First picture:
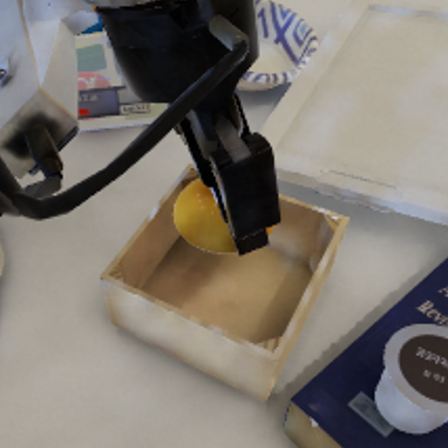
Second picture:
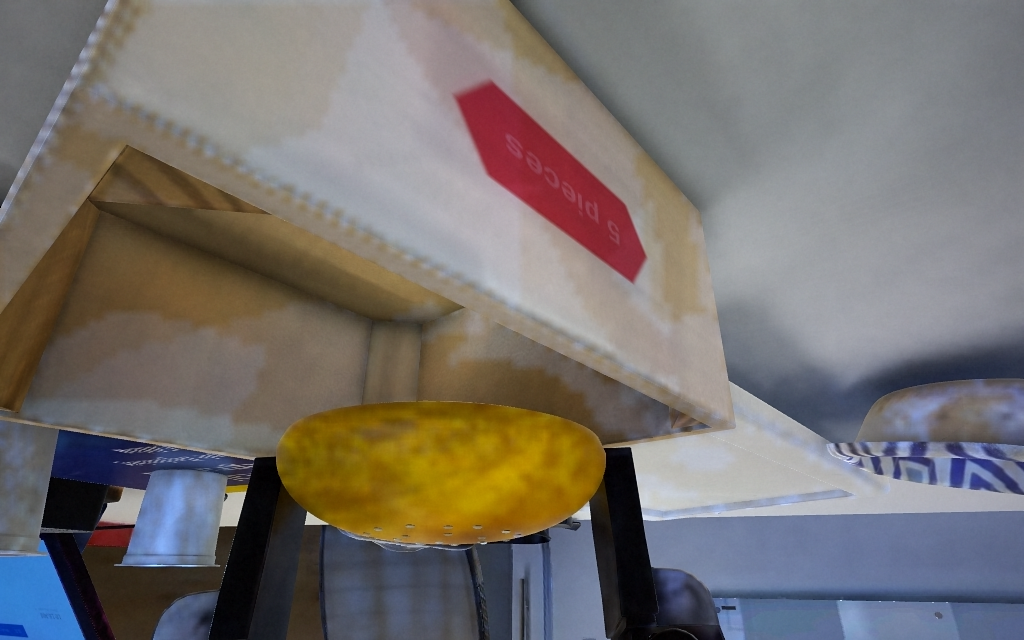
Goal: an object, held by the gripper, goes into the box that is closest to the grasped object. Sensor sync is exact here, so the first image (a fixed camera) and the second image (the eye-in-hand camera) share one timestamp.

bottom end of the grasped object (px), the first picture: [224, 216]
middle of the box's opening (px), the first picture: [226, 247]
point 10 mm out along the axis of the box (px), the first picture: [227, 237]
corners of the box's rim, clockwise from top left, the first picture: [191, 167], [342, 219], [274, 353], [106, 276]
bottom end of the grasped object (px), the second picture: [447, 443]
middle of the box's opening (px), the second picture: [339, 415]
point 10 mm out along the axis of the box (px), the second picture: [333, 459]
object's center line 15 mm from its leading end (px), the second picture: [443, 510]
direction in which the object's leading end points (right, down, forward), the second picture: [0.00, -0.90, 0.44]
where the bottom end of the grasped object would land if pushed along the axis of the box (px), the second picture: [448, 425]
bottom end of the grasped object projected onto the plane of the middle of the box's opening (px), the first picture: [224, 220]
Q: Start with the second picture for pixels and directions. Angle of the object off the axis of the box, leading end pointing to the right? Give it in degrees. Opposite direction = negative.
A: -0.7
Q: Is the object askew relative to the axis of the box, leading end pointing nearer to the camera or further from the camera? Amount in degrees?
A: further, 1.0°
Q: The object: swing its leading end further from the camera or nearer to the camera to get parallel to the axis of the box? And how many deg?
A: nearer, 1.0°
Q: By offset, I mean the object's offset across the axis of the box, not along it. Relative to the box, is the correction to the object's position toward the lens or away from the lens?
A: Toward the lens
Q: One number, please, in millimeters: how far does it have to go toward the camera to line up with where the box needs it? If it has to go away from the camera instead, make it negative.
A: +3 mm
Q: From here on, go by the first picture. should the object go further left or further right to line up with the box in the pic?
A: further right
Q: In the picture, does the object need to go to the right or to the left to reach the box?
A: It needs to go to the right.
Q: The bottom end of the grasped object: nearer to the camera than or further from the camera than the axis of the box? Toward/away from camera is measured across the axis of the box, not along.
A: further
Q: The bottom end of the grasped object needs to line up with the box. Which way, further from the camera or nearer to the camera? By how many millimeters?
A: nearer, 25 mm
